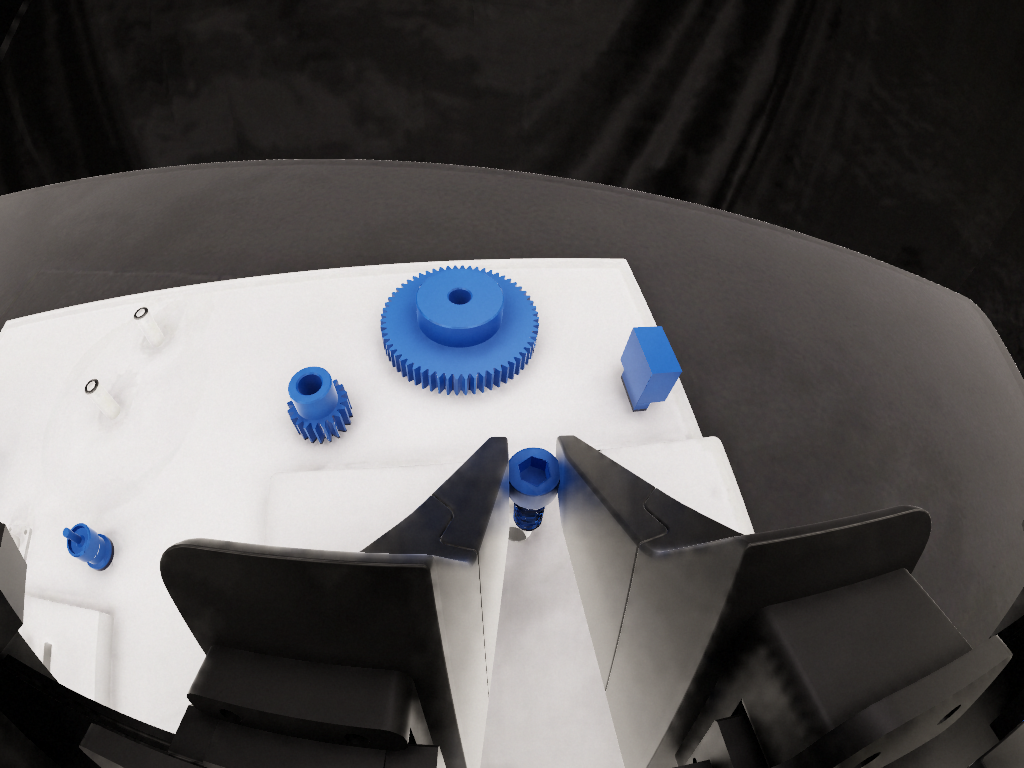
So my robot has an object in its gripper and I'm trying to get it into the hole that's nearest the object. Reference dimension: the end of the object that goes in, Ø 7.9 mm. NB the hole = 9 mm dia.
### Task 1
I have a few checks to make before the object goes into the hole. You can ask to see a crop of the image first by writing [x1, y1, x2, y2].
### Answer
[480, 460, 590, 570]
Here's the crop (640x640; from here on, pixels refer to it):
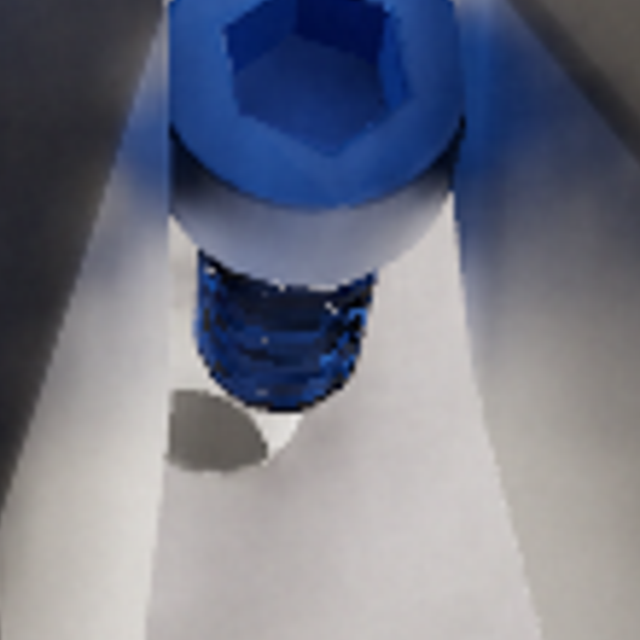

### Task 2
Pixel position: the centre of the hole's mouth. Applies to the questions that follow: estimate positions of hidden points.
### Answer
[212, 385]

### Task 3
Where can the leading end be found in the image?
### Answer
[278, 335]

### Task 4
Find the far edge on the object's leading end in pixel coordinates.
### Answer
[300, 261]

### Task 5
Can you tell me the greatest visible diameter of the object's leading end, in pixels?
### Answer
170 px

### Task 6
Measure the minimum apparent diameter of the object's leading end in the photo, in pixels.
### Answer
154 px

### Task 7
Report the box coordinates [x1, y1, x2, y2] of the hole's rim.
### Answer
[122, 300, 303, 472]

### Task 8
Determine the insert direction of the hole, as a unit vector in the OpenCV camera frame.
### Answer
[-0.09, 0.59, 0.80]

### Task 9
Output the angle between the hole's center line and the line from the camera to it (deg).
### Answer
20°

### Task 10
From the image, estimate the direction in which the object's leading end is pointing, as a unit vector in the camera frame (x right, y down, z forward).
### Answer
[-0.02, 0.62, 0.78]

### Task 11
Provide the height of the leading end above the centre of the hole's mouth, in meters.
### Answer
0.0073 m

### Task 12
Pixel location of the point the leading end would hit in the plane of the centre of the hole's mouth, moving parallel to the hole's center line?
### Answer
[261, 386]

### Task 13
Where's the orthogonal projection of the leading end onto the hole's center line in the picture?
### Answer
[227, 334]

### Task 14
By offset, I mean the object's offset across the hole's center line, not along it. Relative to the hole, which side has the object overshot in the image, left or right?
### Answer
Right

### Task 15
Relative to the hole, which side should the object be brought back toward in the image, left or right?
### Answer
Left

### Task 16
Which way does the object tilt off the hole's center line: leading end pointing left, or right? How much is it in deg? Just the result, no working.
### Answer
right, 4°

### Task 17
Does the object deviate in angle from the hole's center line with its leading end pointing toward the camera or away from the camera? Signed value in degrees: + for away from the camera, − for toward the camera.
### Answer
-1
